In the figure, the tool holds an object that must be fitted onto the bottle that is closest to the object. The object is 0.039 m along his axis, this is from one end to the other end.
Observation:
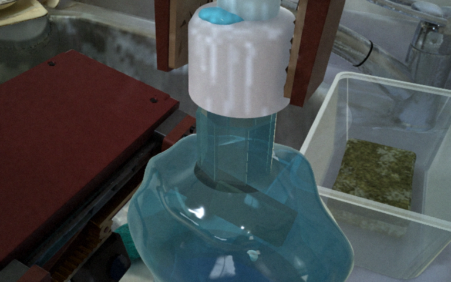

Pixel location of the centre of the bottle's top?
[237, 108]
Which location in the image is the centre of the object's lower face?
[240, 90]
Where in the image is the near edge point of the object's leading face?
[239, 118]
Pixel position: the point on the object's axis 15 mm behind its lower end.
[243, 43]
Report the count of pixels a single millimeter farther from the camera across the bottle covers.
1.7
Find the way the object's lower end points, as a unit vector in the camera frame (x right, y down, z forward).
[-0.04, 0.81, 0.58]
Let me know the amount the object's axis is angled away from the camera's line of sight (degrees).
61
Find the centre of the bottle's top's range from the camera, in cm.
13.0 cm
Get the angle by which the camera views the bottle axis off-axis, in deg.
59
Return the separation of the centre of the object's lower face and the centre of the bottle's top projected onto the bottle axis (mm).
5.4
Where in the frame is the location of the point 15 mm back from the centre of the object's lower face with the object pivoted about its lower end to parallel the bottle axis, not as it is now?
[242, 42]
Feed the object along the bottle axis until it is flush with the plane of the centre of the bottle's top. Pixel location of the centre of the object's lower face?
[239, 105]
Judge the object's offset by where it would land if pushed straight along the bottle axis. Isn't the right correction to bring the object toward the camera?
Yes
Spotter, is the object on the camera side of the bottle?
No
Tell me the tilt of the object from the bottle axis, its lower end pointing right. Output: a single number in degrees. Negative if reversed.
-1
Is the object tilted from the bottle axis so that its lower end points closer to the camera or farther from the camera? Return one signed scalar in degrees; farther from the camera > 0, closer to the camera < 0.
+1
